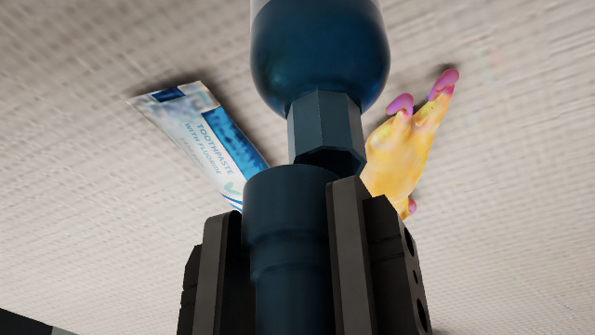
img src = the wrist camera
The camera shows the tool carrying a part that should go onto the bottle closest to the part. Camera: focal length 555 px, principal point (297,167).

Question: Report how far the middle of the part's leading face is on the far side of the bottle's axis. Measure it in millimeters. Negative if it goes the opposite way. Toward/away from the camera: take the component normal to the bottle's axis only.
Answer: 3
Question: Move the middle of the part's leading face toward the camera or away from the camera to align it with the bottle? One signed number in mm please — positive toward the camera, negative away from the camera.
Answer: 3
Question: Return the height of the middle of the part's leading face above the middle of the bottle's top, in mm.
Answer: 4
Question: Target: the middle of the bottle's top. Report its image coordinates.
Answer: (327,167)
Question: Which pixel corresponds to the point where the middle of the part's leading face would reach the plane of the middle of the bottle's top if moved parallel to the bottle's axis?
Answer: (293,176)
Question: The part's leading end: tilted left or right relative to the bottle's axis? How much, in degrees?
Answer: 1° left
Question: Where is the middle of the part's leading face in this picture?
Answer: (293,189)
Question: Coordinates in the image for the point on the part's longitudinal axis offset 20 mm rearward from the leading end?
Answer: (298,265)
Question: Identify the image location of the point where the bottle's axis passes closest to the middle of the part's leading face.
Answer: (328,181)
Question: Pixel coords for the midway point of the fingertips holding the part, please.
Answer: (296,239)
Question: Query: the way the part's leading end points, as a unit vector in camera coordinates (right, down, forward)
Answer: [-0.06, -0.83, 0.56]
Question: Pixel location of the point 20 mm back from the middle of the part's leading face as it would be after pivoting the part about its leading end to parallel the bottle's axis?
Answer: (296,265)
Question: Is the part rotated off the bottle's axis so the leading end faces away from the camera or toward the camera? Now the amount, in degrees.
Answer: 0°
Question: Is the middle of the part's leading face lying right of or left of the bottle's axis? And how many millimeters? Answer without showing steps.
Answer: 9 mm left
